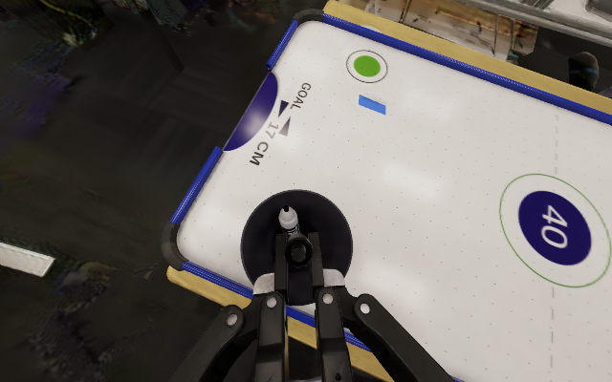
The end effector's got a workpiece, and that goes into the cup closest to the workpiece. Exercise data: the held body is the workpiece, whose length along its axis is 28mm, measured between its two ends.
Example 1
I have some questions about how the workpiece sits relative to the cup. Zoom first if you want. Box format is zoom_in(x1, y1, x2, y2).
zoom_in(170, 150, 390, 370)
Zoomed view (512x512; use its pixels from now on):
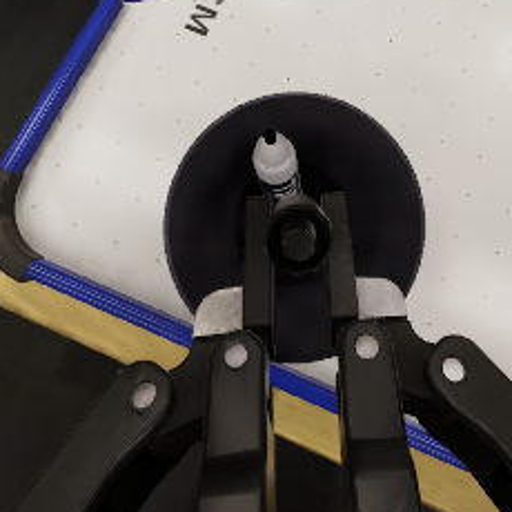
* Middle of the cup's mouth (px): (296, 216)
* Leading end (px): (296, 218)
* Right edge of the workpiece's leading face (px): (322, 218)
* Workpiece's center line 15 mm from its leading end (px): (297, 231)
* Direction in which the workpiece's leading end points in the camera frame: [-0.06, 0.03, 1.00]
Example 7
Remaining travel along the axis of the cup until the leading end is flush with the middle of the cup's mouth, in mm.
Unclear when looking along the axis: probably 2 to 19 mm. A side view would settle it.
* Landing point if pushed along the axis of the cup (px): (296, 219)
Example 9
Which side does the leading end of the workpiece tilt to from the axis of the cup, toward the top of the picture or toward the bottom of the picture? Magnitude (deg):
14.6° up
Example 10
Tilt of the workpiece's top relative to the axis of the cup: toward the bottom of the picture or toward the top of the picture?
Down
